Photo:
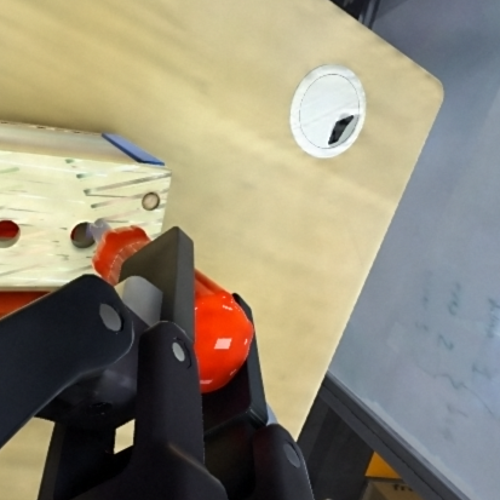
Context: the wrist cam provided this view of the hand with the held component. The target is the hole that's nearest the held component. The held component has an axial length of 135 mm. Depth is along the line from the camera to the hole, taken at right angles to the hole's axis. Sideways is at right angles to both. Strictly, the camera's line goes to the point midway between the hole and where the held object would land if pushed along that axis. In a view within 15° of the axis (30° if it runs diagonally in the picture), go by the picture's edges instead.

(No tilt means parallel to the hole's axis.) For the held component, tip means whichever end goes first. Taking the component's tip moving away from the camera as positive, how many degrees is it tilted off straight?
7°
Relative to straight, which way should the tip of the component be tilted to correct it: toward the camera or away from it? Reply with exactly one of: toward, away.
toward
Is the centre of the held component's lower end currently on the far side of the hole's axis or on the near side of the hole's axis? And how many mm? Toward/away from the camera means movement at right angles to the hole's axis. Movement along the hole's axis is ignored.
8 mm to the near side
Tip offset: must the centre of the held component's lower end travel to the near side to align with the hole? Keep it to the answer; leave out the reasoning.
no
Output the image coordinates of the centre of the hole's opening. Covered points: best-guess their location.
(84, 235)
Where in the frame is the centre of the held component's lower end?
(94, 225)
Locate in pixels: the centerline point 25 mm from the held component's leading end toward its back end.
(106, 237)
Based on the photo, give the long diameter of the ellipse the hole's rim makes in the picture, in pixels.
28
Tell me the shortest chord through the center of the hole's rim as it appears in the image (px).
25
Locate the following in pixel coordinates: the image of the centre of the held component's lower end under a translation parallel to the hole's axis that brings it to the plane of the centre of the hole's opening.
(89, 216)
